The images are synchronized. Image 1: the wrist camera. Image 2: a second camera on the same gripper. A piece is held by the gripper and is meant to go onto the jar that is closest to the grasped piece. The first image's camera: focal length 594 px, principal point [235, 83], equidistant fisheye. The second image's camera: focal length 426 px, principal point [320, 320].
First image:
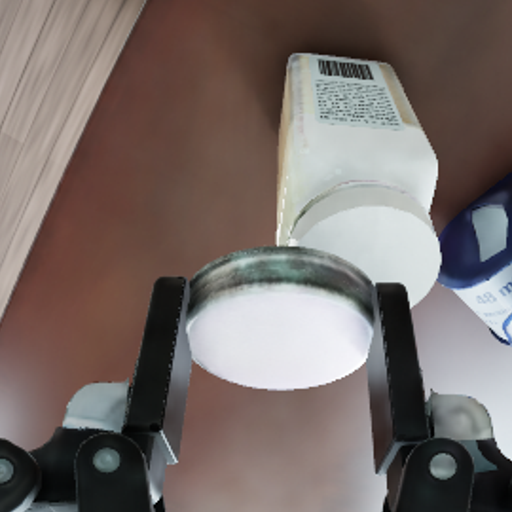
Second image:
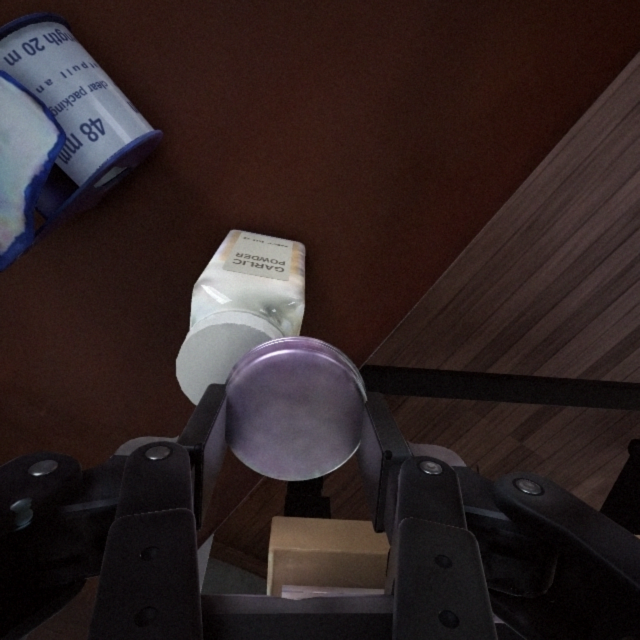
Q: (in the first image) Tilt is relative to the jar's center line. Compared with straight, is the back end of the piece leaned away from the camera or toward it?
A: Away from the camera
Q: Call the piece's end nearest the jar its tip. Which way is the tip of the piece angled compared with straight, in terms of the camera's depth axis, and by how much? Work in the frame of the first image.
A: Toward the camera, 11°
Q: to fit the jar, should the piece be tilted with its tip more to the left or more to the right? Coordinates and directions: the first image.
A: left
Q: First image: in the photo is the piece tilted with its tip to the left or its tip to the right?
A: right
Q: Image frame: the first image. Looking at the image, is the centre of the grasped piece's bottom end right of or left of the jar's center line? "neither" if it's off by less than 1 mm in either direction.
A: Left
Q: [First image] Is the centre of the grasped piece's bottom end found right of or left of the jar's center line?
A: Left
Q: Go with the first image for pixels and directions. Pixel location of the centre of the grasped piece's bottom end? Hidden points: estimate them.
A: [280, 307]
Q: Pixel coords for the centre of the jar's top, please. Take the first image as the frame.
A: [365, 270]
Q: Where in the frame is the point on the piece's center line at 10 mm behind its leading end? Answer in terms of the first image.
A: [279, 343]
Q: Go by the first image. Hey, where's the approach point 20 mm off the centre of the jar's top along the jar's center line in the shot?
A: [375, 325]
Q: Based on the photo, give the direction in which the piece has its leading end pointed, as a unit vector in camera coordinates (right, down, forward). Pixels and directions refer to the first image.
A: [0.08, -0.53, 0.84]
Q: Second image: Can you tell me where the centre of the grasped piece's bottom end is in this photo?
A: [295, 402]
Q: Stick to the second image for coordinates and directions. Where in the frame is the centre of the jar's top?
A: [233, 374]
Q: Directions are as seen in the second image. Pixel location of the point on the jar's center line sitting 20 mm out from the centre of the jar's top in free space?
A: [223, 411]
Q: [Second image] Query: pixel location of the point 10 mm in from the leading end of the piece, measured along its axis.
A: [295, 418]
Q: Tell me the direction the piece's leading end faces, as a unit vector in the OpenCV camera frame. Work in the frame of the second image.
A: [-0.05, -0.26, 0.96]
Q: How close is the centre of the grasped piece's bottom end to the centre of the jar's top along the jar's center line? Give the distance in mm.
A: 13.5 mm
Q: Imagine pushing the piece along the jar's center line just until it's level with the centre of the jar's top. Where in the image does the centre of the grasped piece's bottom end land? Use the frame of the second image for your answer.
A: [296, 378]
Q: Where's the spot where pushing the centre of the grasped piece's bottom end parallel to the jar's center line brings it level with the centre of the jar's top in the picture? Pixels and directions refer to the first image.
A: [281, 271]
